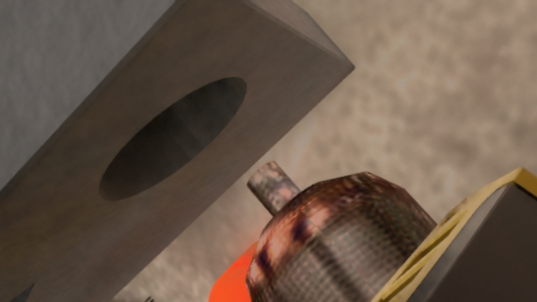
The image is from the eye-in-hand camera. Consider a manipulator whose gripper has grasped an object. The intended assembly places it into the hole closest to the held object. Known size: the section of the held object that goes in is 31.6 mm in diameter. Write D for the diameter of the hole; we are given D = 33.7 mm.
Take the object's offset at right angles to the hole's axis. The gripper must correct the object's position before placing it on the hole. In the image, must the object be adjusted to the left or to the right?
To the left
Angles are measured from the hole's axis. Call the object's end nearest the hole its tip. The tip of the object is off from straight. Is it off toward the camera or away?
away
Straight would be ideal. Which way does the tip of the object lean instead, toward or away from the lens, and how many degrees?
Away from the lens, 6°
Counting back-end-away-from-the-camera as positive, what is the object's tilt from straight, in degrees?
-6 degrees
